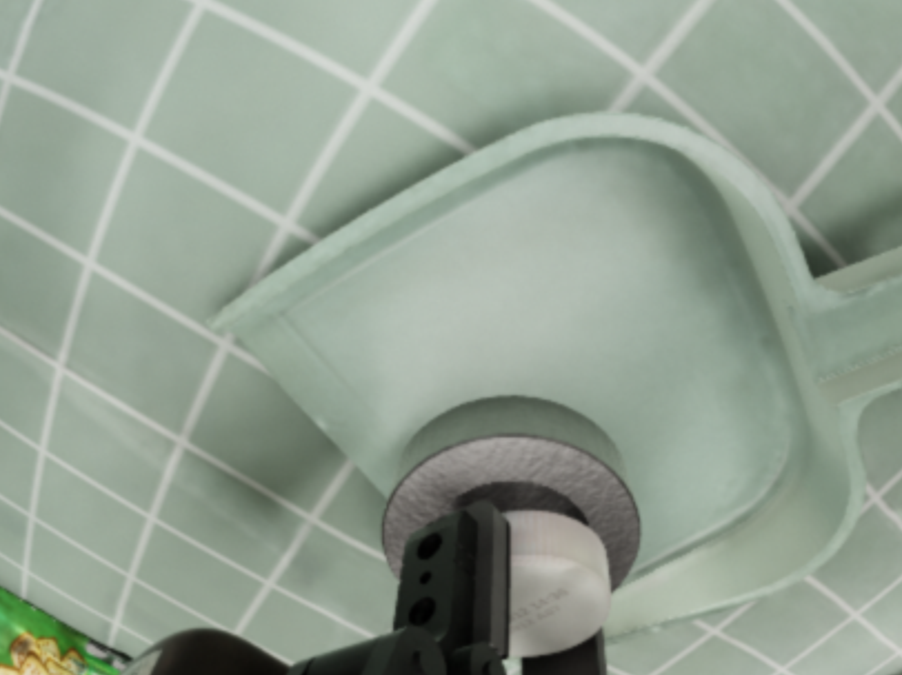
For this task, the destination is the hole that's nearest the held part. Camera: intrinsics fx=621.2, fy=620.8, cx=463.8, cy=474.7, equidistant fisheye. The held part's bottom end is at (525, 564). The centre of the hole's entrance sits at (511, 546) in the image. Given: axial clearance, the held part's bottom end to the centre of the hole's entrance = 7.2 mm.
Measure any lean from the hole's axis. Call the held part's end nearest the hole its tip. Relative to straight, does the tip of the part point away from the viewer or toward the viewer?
toward

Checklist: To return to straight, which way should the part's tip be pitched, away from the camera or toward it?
The tip should be pitched 8° away from the camera.

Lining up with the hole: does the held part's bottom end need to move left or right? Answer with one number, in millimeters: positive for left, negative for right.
3.5

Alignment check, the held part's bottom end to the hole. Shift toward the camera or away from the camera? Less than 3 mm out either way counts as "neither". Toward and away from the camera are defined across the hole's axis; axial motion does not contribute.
neither

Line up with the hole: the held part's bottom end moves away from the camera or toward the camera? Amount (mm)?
away, 0.3 mm
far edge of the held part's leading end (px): (525, 610)
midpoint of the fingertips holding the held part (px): (516, 591)
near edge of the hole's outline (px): (509, 480)
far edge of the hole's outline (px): (512, 602)
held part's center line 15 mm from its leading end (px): (526, 613)
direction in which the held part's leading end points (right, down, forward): [0.04, -0.69, 0.72]
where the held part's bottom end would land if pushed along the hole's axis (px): (524, 545)
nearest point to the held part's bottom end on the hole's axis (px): (511, 565)
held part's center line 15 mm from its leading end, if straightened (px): (526, 608)
